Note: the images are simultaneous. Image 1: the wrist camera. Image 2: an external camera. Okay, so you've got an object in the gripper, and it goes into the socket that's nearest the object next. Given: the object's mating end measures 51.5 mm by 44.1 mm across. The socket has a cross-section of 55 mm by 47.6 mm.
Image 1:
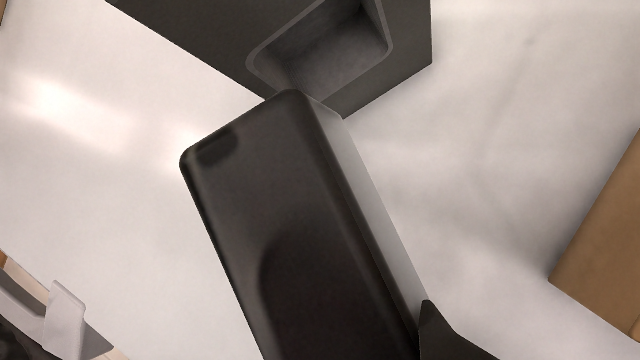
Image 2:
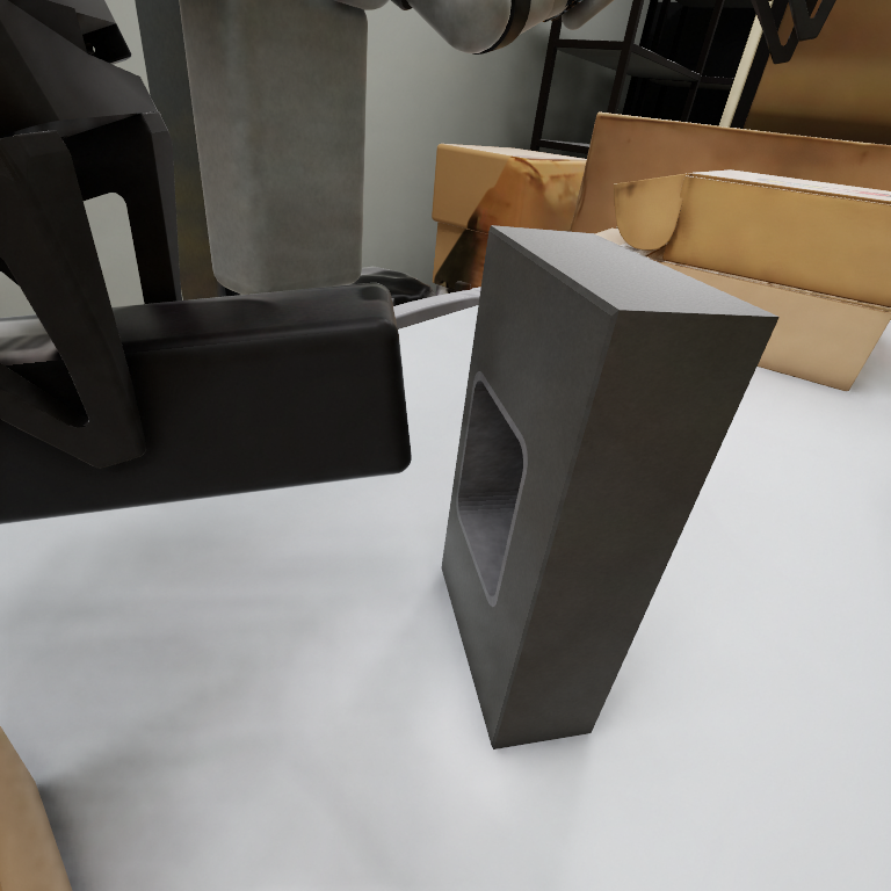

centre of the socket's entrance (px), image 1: [329, 56]
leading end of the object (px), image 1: [265, 128]
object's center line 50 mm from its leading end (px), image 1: [329, 262]
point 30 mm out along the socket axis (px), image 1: [363, 116]
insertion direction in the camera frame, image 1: [-0.43, -0.87, 0.24]
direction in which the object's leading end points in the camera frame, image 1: [-0.43, -0.90, 0.07]
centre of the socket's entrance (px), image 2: [484, 486]
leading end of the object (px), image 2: [401, 375]
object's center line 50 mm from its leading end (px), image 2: [241, 392]
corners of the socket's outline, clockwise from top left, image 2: [476, 373], [526, 453], [492, 606], [456, 507]
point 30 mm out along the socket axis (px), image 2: [388, 490]
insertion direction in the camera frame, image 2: [0.97, -0.02, 0.23]
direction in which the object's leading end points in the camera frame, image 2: [0.99, -0.12, 0.10]
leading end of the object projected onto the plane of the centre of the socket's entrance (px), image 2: [471, 375]
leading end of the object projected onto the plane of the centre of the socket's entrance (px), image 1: [240, 74]
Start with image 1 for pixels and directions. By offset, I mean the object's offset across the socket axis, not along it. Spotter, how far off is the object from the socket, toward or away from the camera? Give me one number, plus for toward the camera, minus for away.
+18 mm
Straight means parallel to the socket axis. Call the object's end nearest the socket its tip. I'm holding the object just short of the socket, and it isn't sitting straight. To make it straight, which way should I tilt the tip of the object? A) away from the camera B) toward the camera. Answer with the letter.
A
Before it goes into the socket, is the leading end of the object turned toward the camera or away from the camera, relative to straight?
toward
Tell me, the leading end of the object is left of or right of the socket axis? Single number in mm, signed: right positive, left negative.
-33
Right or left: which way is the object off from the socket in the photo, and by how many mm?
Left, 33 mm
